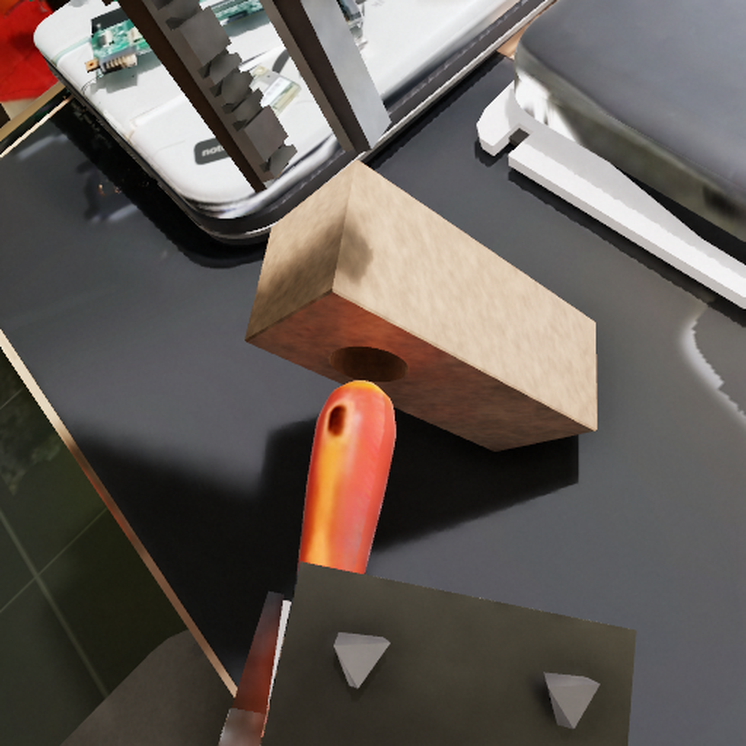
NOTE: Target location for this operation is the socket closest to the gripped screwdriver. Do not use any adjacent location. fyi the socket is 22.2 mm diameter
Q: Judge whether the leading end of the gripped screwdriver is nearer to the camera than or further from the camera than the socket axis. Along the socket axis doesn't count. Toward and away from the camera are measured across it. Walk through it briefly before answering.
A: Leading end at (364, 386), socket at (368, 365)
Gap along the axis ≈ 8.3 mm
Pushed straight in, it lands at (368, 358)
Its miss has a component of 6.6 px nearer to the camera
Scale that way ≈ 1.56 px/mm
Offset = 6.6 / 1.56 = 4.2 mm
Final answer: Nearer
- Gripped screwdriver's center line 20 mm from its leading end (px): (351, 457)
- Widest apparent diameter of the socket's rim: 80 px
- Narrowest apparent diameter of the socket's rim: 34 px
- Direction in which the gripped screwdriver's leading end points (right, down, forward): [0.16, -0.90, 0.41]
